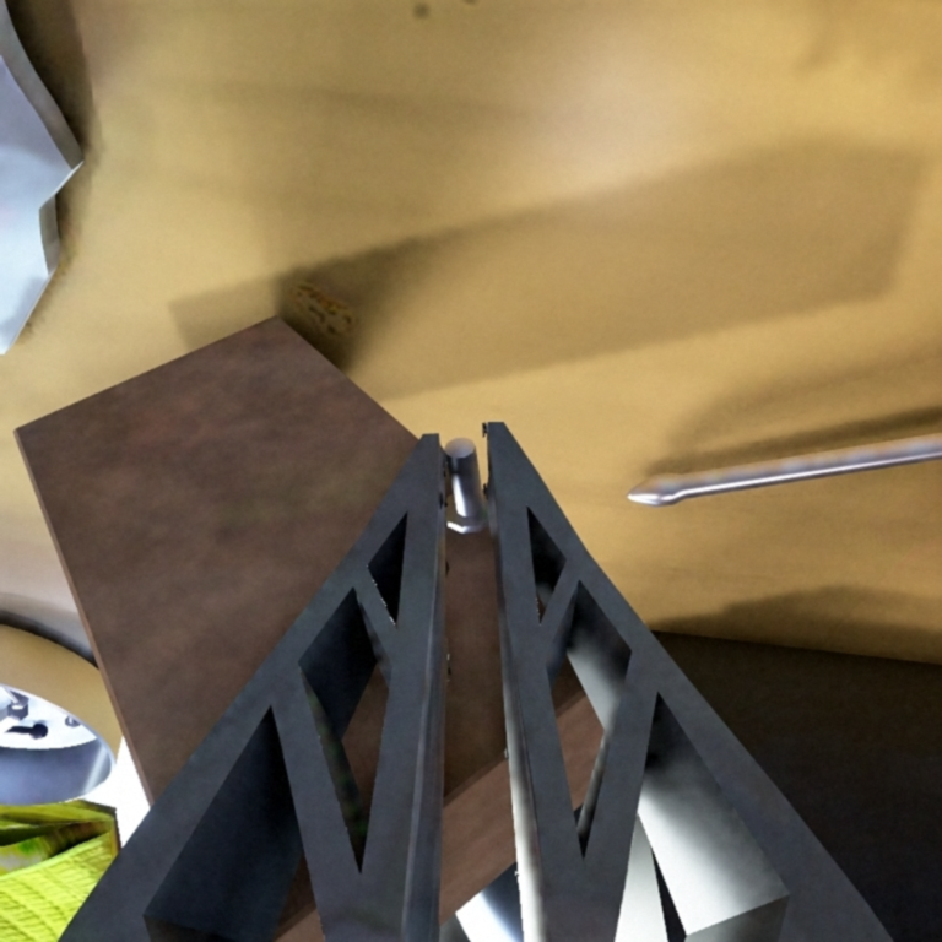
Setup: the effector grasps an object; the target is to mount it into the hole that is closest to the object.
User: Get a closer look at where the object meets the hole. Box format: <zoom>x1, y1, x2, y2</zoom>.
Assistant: <zoom>350, 320, 790, 760</zoom>
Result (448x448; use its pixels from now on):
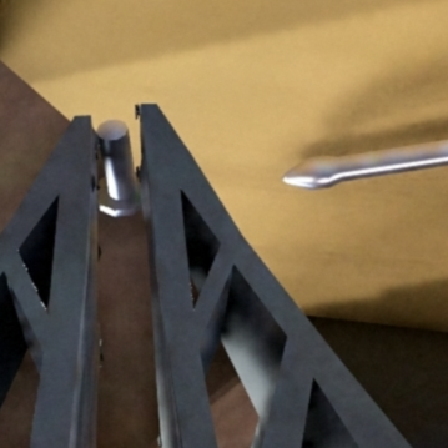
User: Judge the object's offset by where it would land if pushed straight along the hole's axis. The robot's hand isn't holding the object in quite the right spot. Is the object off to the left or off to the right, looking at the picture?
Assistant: It's off to the right.
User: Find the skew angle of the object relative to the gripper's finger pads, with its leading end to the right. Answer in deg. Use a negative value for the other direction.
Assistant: 5
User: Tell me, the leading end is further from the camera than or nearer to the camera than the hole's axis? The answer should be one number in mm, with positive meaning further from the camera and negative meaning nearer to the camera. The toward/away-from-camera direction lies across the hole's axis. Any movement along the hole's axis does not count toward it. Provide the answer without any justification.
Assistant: -8.4
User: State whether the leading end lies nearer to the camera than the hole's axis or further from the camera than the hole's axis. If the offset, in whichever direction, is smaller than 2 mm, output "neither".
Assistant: Nearer
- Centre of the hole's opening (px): (75, 254)
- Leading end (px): (124, 202)
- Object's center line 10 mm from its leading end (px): (111, 124)
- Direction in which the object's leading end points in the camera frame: [0.11, 0.72, 0.68]
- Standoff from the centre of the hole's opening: 15.6 mm
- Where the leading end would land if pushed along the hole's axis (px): (142, 298)
